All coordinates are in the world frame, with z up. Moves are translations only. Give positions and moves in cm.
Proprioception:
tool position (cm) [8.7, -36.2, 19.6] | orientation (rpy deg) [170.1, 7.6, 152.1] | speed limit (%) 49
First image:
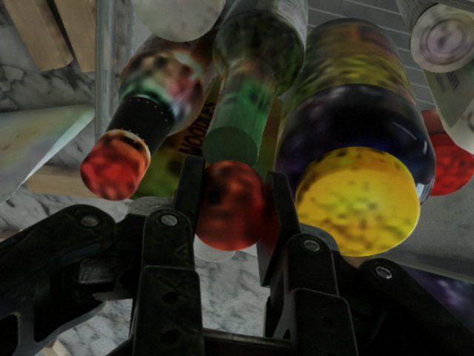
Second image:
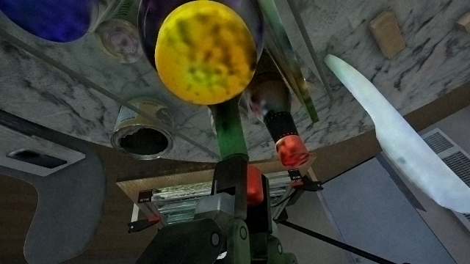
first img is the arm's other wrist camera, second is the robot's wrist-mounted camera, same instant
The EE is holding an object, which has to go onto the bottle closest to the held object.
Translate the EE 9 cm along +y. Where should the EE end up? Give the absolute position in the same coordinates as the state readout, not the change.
[8.7, -27.2, 19.6]
